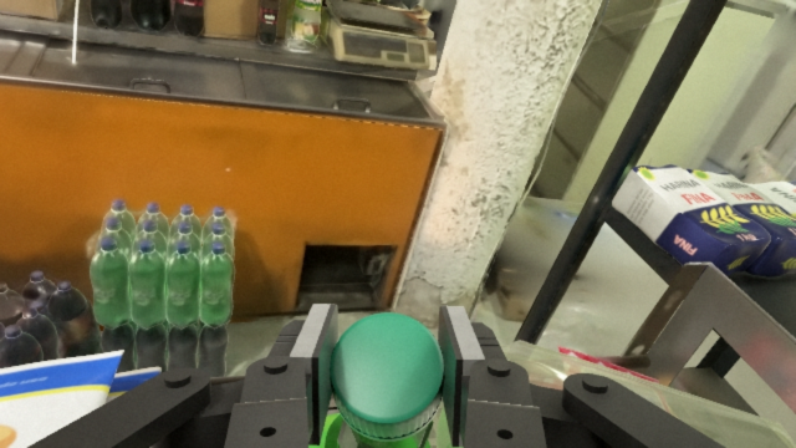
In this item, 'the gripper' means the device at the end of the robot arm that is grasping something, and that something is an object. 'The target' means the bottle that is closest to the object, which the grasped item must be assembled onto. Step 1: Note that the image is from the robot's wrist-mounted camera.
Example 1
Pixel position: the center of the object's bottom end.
[388, 383]

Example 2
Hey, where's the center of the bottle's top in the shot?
[390, 418]

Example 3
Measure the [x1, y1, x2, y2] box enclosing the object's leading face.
[333, 332, 442, 441]

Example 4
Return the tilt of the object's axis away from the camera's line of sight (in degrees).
18

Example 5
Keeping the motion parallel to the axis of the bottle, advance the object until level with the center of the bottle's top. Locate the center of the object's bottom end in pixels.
[382, 401]

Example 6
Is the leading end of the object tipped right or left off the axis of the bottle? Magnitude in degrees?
7 degrees right

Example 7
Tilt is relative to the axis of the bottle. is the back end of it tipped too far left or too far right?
left

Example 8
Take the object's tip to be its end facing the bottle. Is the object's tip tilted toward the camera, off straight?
No.

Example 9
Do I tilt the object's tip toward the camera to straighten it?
Yes.

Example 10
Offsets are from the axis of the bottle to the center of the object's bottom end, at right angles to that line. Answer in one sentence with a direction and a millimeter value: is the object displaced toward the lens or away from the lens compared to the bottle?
It is displaced 4 mm away from the lens.

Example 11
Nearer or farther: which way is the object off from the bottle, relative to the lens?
Farther
